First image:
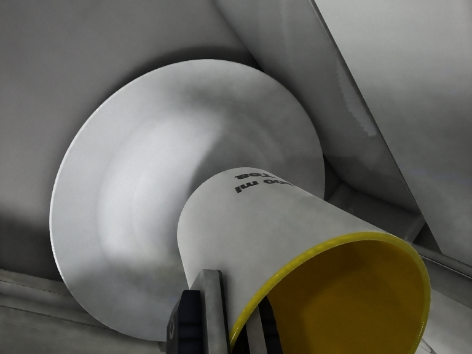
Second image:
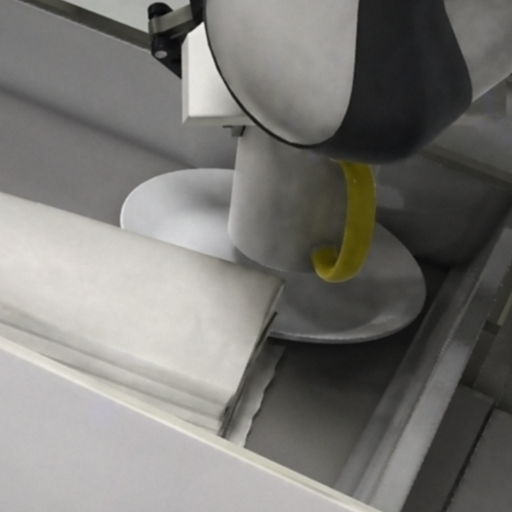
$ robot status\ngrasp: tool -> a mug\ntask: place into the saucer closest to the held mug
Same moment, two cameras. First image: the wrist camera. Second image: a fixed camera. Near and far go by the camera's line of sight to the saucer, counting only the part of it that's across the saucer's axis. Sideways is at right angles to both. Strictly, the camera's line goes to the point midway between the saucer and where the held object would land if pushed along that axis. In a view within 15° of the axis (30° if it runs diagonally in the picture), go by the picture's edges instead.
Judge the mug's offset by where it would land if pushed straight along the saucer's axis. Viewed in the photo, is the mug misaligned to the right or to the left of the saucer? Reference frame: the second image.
Right
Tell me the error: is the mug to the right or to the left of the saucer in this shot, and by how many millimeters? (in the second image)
To the right, 9 millimeters
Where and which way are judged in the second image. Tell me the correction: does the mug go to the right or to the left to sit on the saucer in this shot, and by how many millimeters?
To the left, 9 millimeters
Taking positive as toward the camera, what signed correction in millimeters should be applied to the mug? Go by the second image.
-2 mm
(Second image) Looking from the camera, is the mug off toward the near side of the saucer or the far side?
Near side
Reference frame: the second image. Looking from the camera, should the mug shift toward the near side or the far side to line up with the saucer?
Far side
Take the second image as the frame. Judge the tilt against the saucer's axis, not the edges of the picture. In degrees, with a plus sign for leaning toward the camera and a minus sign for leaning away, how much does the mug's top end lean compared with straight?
+6°
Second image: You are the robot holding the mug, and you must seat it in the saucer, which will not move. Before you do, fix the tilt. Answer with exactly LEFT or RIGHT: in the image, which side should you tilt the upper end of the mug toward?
RIGHT
